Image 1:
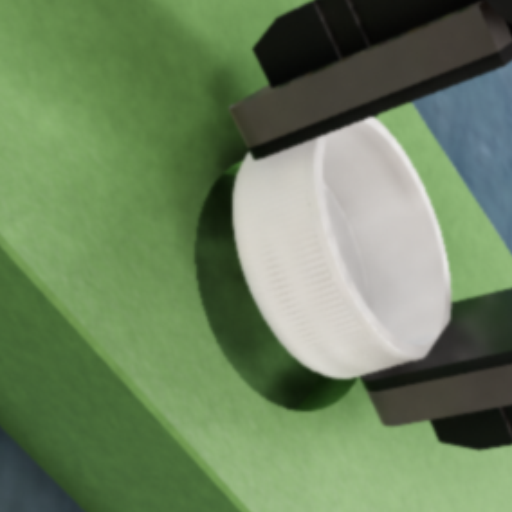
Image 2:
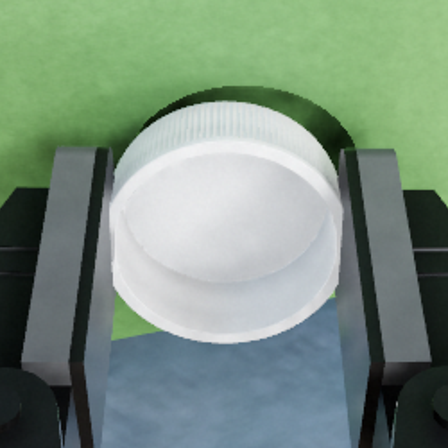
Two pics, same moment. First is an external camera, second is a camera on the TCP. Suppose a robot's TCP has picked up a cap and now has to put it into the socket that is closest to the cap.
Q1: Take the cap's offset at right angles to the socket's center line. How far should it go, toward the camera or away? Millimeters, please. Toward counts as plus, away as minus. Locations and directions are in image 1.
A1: -1 mm
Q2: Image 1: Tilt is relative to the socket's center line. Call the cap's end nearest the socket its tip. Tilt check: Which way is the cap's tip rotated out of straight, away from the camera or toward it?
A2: The tip is rotated 11° toward the camera.
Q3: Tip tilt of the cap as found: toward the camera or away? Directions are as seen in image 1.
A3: As found, the tip is tilted 11° toward the camera.
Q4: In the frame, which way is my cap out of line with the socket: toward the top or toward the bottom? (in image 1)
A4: top
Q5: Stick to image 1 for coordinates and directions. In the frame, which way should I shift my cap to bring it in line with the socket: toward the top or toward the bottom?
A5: bottom
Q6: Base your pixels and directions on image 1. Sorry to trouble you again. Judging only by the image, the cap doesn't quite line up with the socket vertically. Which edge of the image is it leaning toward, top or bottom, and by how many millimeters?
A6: Top, 2 mm
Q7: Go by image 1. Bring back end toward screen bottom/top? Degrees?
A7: Toward screen bottom, 3°
